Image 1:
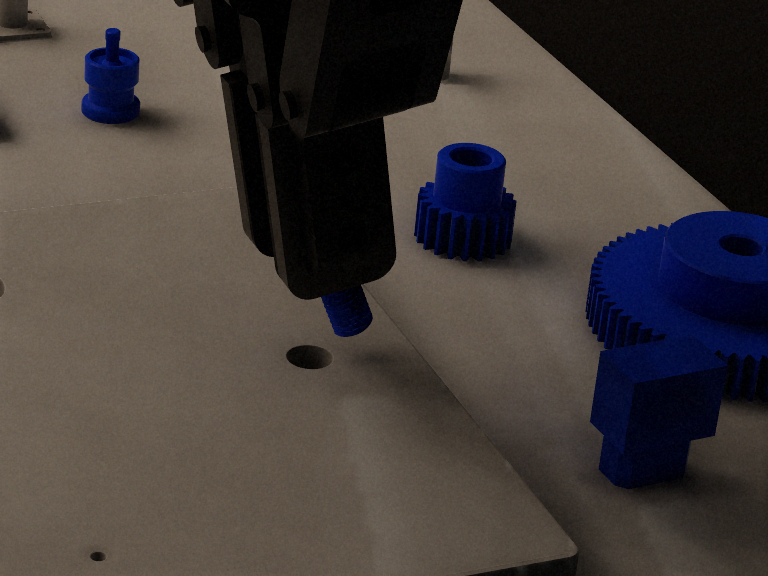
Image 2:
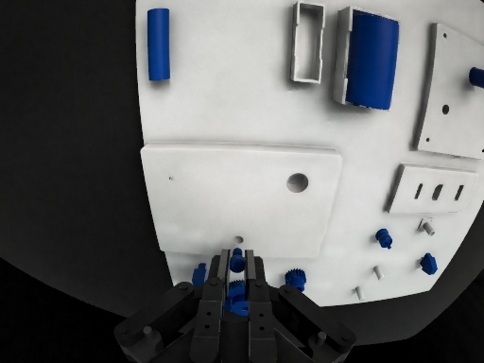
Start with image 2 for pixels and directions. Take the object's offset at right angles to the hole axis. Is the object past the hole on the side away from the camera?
Yes
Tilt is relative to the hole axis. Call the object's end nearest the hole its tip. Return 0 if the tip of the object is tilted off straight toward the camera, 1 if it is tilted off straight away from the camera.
1
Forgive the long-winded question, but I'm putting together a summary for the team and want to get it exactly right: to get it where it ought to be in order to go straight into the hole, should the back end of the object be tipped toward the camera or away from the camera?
Away
